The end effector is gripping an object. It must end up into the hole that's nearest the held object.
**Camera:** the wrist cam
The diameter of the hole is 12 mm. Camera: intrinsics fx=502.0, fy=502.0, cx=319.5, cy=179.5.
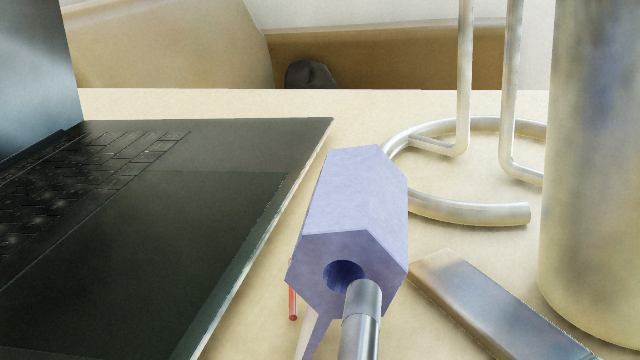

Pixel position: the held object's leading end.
[364, 291]

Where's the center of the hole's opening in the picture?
[344, 277]

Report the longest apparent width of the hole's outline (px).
44 px

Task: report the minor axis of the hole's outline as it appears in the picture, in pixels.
34 px

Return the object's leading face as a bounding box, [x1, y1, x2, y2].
[347, 276, 381, 305]

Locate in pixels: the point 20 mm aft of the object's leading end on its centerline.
[358, 342]

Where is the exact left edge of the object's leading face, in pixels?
[347, 288]

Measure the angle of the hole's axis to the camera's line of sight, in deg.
39°

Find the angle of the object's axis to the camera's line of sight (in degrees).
35°

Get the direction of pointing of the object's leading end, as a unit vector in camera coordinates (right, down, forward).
[0.14, -0.38, 0.92]

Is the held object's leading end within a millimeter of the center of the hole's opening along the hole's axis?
no

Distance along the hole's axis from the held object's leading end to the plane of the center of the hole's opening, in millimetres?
7.0 mm

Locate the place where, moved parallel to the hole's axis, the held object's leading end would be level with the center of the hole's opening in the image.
[366, 274]

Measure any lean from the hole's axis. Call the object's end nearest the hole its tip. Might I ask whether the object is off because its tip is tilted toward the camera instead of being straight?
No

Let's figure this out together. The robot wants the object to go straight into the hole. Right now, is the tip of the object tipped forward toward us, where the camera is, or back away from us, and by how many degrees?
Back away from us, 6 degrees.

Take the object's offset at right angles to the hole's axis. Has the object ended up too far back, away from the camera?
No

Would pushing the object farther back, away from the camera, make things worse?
No

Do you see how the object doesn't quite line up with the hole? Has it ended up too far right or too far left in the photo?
It's ended up too far right.

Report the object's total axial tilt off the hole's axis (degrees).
6°
